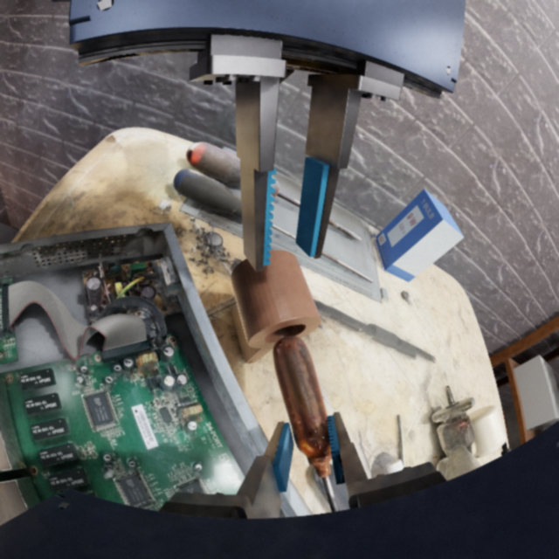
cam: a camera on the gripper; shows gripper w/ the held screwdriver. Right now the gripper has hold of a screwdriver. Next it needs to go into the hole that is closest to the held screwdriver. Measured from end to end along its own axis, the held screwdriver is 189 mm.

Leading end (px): (286, 339)
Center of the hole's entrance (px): (285, 334)
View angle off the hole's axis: 74 deg
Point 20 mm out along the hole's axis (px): (294, 362)
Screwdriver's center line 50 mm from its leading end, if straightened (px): (310, 411)
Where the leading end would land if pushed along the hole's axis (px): (285, 336)
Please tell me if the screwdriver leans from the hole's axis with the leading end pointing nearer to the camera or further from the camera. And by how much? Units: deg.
Further, 12 deg
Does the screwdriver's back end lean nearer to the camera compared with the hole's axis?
Yes
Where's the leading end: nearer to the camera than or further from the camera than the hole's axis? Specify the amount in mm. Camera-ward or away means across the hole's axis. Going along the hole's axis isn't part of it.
Hard to tell from this view: probably between 2.0 mm nearer and 8.0 mm further. I'd look again from closer, or from another side.
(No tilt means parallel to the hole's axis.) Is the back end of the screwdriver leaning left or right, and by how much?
Left, 3°
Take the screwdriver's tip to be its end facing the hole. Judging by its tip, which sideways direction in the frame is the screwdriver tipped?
Right
